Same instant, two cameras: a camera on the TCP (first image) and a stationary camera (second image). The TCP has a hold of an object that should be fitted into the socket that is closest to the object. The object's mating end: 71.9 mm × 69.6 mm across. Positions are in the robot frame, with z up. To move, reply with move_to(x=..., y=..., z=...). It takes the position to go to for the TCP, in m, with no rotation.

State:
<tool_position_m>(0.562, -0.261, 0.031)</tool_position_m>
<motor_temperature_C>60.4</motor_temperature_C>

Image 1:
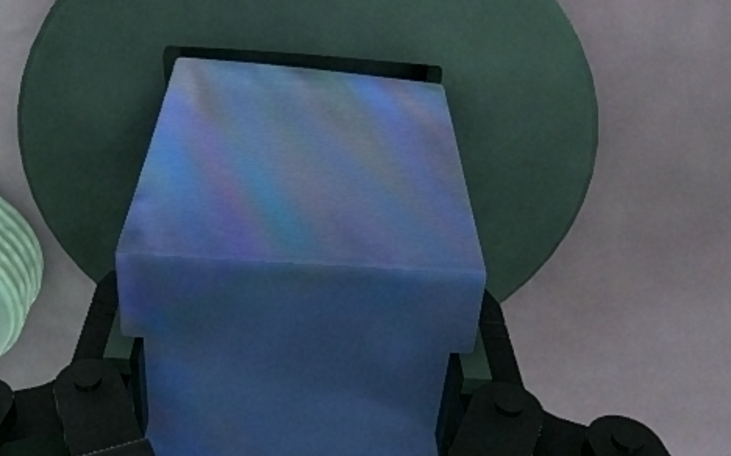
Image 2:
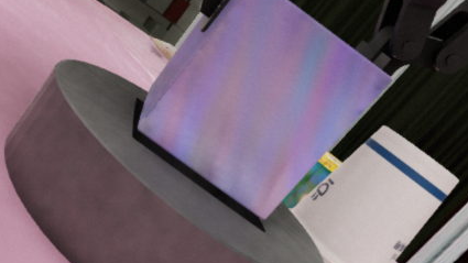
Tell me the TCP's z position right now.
0.031

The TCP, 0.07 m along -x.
move_to(x=0.492, y=-0.261, z=0.031)
